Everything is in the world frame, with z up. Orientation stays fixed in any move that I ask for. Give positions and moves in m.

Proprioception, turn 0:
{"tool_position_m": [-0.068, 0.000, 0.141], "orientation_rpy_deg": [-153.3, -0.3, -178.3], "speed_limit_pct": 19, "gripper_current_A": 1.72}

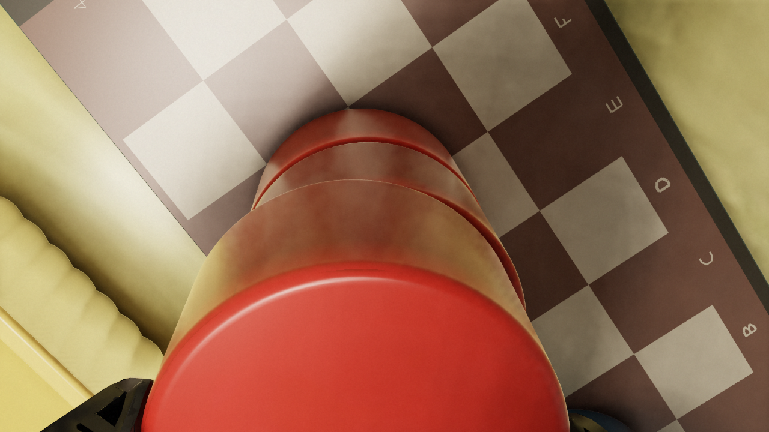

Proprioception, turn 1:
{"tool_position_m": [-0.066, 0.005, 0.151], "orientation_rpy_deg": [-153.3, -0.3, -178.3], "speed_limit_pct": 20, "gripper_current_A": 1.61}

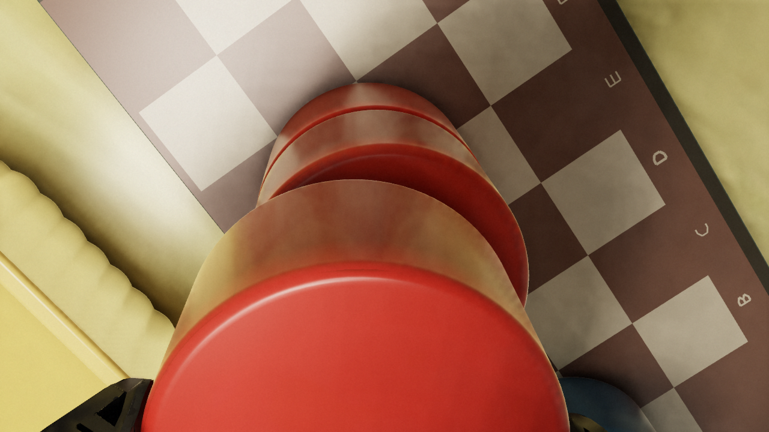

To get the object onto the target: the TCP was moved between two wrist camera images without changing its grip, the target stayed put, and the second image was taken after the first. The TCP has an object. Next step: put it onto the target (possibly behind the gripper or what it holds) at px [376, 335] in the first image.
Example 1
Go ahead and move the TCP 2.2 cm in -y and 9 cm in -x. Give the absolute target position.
[-0.156, -0.017, 0.151]
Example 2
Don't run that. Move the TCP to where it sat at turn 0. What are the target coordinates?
[-0.068, 0.000, 0.141]
